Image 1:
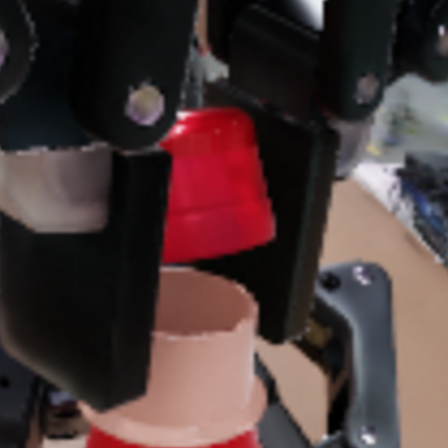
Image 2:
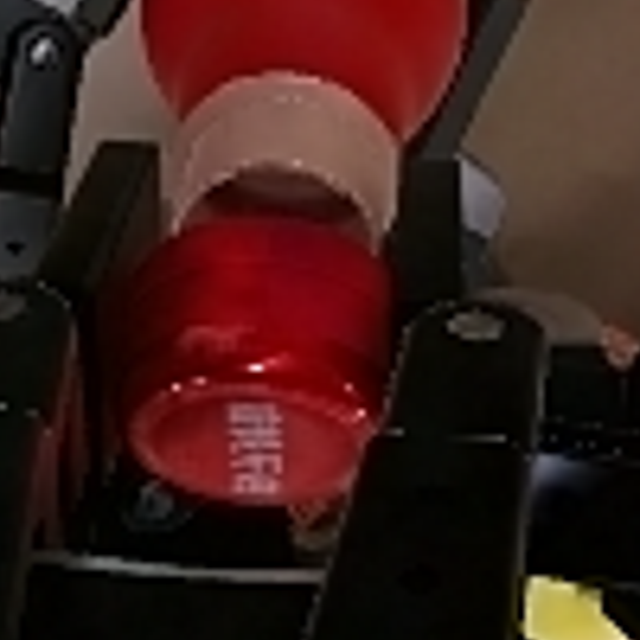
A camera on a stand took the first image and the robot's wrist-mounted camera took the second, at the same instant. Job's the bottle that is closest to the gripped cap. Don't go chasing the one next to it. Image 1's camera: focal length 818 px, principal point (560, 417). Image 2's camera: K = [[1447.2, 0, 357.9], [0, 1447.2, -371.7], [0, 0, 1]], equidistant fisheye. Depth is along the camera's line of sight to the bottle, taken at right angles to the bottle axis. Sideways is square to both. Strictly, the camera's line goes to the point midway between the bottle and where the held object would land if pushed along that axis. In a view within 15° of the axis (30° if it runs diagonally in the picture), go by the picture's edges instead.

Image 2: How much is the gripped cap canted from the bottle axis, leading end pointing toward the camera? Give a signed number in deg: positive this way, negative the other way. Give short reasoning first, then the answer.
If it were straight, the gripped cap would be seen about 33° from end-on
It's seen about 53° from end-on
Its back end leans 53 - 33 = 20° away from the camera, so its leading end points toward the camera
Final answer: 20
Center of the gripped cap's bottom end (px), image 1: (180, 246)
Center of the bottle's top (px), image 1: (178, 299)
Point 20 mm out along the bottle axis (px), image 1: (181, 176)
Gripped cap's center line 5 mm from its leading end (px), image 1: (172, 213)
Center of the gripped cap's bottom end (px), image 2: (267, 296)
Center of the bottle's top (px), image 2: (275, 255)
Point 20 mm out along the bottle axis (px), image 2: (260, 355)
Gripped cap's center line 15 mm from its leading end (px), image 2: (258, 414)
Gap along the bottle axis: 9.1 mm
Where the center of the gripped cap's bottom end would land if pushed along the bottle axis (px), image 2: (273, 254)
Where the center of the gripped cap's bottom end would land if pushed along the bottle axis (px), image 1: (179, 299)
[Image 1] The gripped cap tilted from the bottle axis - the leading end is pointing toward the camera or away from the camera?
Toward
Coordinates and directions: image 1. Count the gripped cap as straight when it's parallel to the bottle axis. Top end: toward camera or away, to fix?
toward
